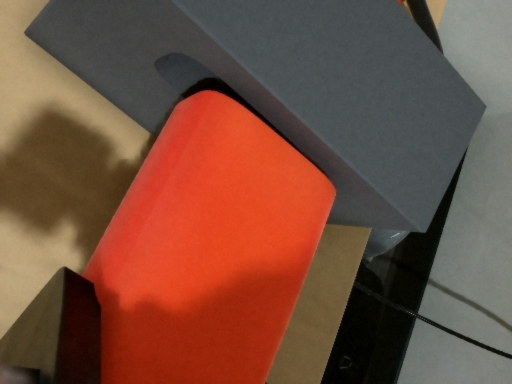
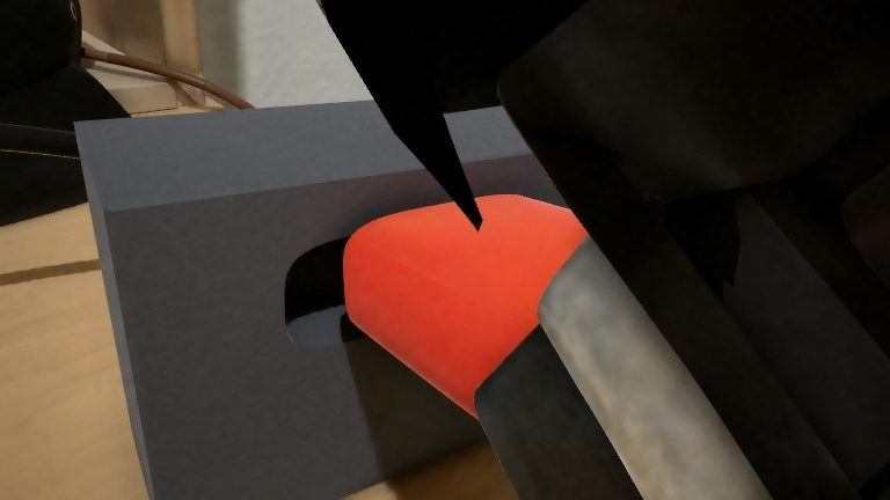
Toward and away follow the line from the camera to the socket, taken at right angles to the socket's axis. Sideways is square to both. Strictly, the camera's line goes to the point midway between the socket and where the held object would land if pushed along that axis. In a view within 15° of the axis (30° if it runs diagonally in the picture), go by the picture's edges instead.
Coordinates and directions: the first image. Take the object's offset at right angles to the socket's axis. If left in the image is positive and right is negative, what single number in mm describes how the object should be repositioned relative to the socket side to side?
+8.7 mm
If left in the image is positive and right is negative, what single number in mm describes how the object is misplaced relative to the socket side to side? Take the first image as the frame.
-8.7 mm
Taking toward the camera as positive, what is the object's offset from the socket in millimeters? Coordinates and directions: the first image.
2.2 mm
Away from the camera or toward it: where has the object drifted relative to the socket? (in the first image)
Toward it
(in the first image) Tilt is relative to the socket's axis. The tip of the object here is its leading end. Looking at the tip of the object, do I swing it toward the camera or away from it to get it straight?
Toward
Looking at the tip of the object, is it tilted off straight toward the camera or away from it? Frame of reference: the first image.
Away
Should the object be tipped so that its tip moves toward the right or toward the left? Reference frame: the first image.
Its tip should move toward the right.
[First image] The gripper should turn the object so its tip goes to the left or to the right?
So the tip goes to the right.
